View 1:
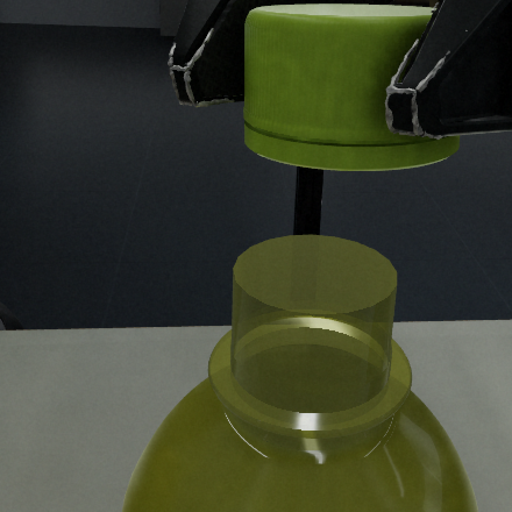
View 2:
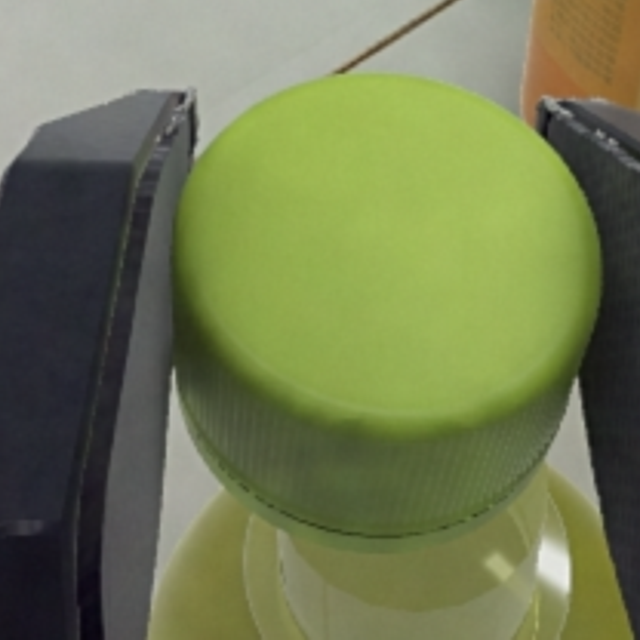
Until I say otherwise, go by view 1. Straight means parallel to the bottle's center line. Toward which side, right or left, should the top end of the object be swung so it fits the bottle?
right

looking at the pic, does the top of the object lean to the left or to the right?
left

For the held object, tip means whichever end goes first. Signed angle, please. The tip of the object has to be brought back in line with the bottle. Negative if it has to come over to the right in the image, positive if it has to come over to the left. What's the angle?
3°

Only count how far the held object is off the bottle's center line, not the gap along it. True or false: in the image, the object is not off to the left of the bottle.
True

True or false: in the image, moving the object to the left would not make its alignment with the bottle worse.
True

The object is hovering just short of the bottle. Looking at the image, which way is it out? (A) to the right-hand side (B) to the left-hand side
A

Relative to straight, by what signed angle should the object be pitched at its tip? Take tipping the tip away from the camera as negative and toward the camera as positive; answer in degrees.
-5°

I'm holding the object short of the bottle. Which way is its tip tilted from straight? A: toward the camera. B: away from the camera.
A

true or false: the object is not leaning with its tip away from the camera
true
